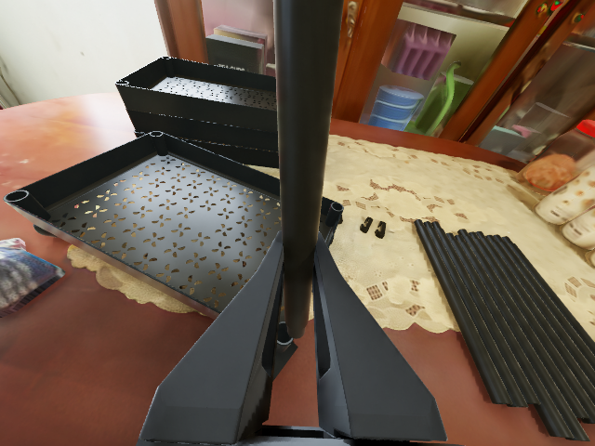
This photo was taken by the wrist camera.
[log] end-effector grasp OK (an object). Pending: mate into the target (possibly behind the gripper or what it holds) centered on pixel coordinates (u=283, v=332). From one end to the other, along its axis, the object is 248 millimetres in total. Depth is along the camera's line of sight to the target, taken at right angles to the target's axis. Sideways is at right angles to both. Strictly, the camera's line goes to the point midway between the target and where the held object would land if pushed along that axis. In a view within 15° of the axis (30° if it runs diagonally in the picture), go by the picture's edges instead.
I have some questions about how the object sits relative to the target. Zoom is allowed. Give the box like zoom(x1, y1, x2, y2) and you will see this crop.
zoom(240, 270, 340, 370)
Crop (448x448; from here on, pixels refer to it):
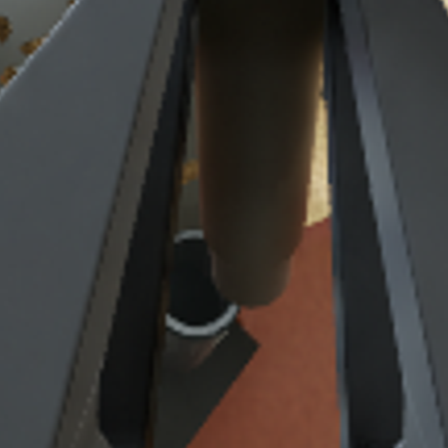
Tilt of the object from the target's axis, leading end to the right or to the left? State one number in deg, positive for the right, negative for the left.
12
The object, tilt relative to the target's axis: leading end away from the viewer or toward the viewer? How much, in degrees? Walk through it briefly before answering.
Leading end at (251, 267)
50 mm back along its center line: (257, 96)
If it were straight, that would be at (313, 157)
The difference has a component of 28.1 px away from the viewer
At about 7.22 px/mm, that's 28.1 / 7.22 = 3.9 mm
Its upper end leans asin(3.9 / 50) = 4° that way, so its leading end points toward the viewer
So: 4 deg toward
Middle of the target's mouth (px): (196, 280)
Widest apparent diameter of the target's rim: 86 px
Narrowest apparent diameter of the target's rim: 77 px
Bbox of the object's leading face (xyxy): [211, 227, 291, 309]
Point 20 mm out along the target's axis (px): (211, 247)
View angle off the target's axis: 15 deg
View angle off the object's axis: 24 deg
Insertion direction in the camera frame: [-0.17, 0.66, 0.74]
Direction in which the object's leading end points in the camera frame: [-0.02, 0.78, 0.63]
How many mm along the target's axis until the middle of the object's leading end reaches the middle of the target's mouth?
Hard to tell from this far: probably 5 to 25 mm. A closer look would settle it.
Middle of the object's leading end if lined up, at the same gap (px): (206, 258)
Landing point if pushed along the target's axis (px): (239, 288)
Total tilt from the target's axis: 12 deg
